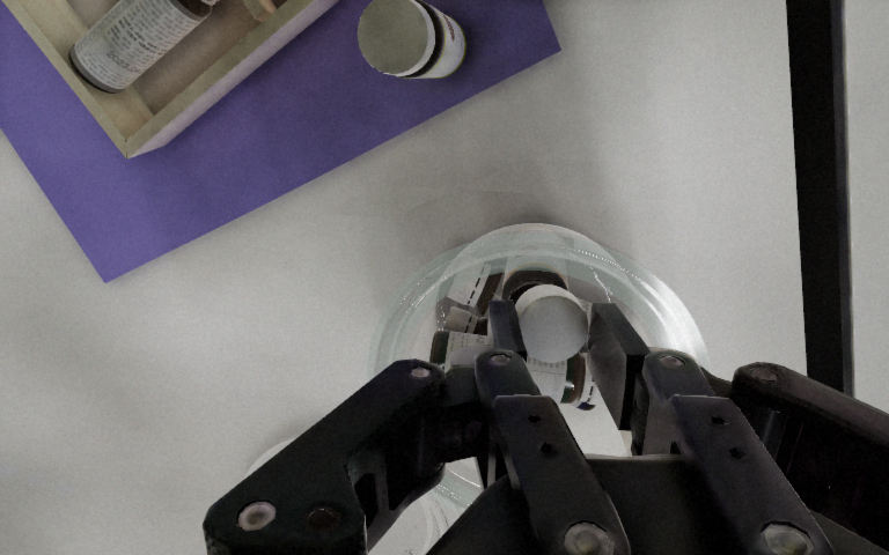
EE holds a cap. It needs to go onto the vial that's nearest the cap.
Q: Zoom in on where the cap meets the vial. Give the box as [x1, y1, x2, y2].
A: [480, 240, 600, 360]
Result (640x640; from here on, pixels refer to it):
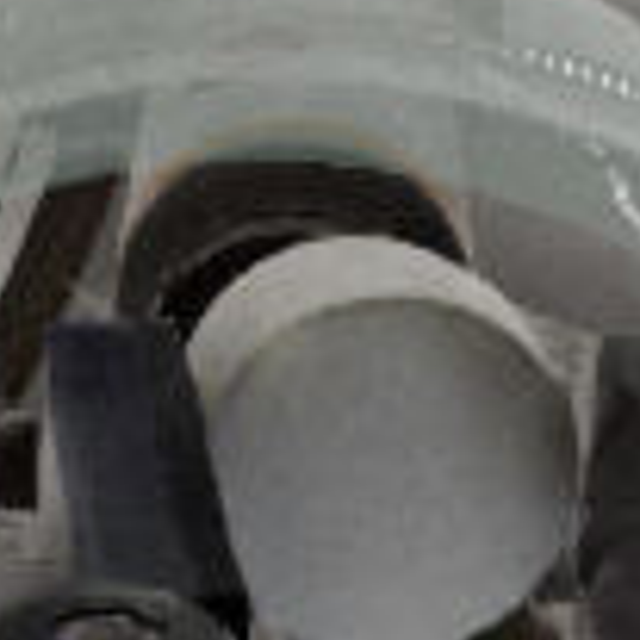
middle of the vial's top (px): [291, 366]
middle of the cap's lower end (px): [348, 404]
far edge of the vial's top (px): [291, 497]
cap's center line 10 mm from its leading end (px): [376, 459]
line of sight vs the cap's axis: 20°
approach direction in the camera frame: [0.16, -0.34, 0.93]
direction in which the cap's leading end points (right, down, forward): [0.02, -0.24, 0.97]
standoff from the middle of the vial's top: 13.4 mm
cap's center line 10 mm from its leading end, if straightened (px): [350, 477]
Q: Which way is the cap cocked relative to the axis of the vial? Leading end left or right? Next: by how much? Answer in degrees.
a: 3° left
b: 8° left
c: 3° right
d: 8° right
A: b
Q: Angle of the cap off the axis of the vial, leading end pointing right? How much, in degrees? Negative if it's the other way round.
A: -8
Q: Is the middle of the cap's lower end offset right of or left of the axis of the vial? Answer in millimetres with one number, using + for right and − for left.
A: 3.5
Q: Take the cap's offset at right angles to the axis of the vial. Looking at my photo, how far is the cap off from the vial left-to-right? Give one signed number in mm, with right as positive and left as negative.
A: +3.5 mm
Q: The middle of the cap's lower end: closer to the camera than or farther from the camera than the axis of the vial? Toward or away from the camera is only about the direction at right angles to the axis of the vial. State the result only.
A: closer
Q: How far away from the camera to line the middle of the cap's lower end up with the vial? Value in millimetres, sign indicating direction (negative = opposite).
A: 3.4
